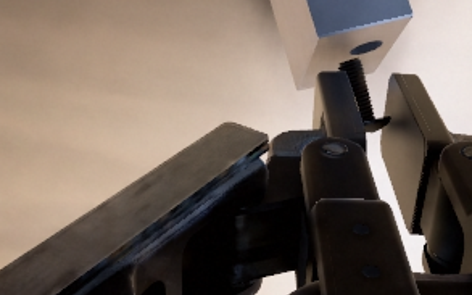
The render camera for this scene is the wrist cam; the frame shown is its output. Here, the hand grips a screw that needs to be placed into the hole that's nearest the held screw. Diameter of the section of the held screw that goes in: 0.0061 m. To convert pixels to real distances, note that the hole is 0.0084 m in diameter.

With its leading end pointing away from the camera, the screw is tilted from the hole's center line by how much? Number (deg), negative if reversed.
-12

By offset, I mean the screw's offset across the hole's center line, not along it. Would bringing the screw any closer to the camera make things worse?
Yes

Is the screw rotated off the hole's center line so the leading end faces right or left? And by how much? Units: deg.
4 degrees right

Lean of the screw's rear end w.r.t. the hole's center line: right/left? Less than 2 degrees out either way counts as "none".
left
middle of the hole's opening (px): (366, 47)
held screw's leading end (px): (348, 60)
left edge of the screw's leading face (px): (336, 63)
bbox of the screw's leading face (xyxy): [336, 56, 361, 63]
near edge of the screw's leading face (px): (347, 59)
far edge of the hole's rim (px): (367, 52)
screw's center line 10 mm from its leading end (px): (358, 99)
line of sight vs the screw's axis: 86 degrees
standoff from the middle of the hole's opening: 3 mm
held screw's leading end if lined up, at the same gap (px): (369, 59)
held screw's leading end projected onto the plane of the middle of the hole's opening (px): (344, 48)
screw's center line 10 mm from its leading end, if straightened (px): (360, 98)
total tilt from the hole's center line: 13 degrees
